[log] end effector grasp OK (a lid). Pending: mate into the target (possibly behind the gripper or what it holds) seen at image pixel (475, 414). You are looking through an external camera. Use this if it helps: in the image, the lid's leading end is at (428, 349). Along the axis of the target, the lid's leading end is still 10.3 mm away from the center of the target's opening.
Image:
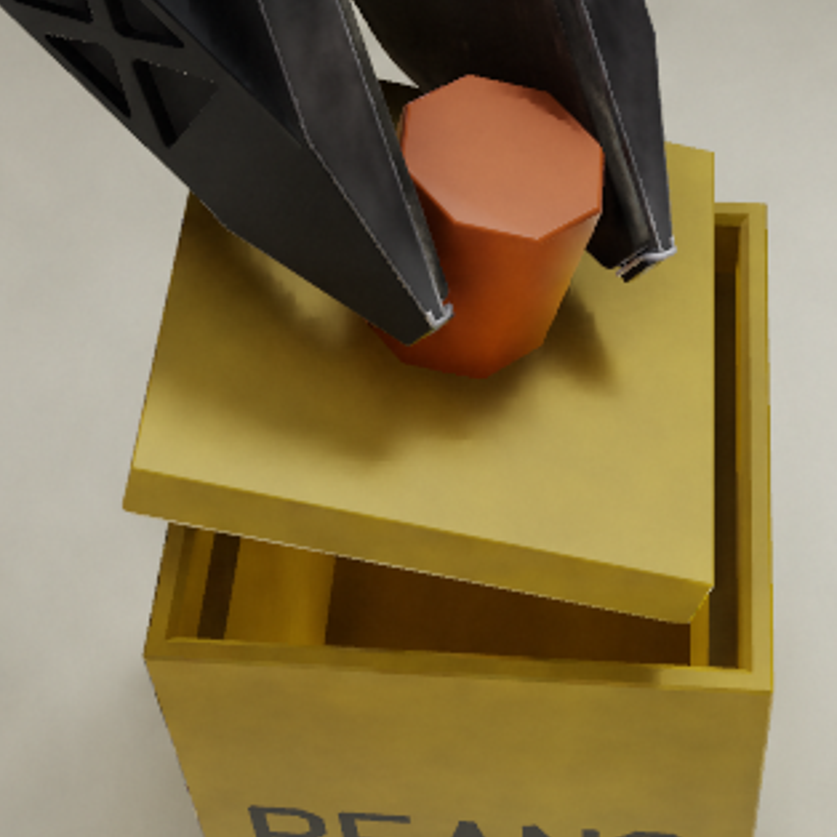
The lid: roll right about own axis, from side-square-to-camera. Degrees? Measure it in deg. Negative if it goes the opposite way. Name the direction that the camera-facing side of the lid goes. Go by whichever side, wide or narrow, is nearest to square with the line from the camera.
11.7

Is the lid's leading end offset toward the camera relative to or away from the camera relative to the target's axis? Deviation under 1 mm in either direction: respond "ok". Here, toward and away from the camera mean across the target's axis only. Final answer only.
ok

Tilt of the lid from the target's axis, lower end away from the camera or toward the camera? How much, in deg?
Away, 1.5°

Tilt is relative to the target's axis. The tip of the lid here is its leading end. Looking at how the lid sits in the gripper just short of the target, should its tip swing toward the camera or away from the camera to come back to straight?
Its tip should swing 1.5° toward the camera.

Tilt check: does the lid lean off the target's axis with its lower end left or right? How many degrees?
Left, 16.1°

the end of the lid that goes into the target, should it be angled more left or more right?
right
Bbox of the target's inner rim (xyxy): [169, 203, 748, 669]
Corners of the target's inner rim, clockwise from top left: (249, 203), (745, 217), (748, 669), (169, 637)
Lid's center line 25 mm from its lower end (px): (500, 162)
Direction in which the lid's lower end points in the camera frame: [-0.20, 0.61, 0.76]
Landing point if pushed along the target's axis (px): (435, 418)
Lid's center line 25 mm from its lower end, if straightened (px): (409, 155)
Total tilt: 16.2°
